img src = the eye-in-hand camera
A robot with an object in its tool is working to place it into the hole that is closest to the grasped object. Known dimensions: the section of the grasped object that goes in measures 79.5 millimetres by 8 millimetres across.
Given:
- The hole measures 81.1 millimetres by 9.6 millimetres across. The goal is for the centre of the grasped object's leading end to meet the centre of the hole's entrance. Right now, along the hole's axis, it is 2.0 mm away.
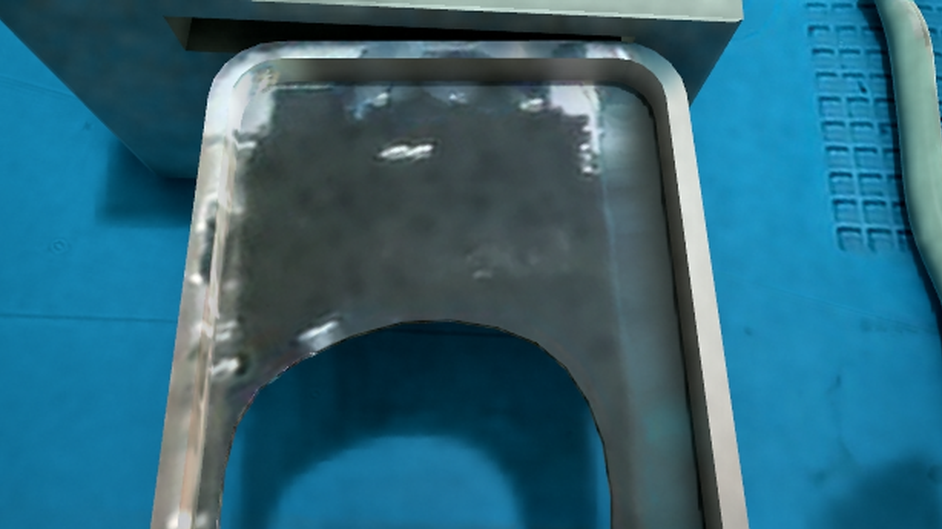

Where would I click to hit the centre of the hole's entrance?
(401, 44)

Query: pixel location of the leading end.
(449, 55)

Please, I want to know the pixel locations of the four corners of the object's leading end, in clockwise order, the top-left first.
(249, 41), (646, 40), (634, 69), (262, 70)

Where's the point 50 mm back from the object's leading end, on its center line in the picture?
(450, 329)

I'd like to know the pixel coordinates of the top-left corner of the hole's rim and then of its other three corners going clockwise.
(163, 16), (635, 36), (622, 70), (185, 50)

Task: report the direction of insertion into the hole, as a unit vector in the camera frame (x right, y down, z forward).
[0.05, -0.95, 0.30]

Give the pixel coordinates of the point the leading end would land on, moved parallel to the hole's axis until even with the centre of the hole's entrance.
(449, 46)

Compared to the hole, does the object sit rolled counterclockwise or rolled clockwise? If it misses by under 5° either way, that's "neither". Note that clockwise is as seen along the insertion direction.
neither

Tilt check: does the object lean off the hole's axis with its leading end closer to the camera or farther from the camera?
farther

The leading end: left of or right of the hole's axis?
right

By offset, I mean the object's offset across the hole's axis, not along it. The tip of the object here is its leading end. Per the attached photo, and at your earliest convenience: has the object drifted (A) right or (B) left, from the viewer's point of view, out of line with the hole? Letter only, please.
A

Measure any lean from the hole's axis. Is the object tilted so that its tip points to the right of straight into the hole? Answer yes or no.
no

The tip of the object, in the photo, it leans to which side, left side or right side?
left
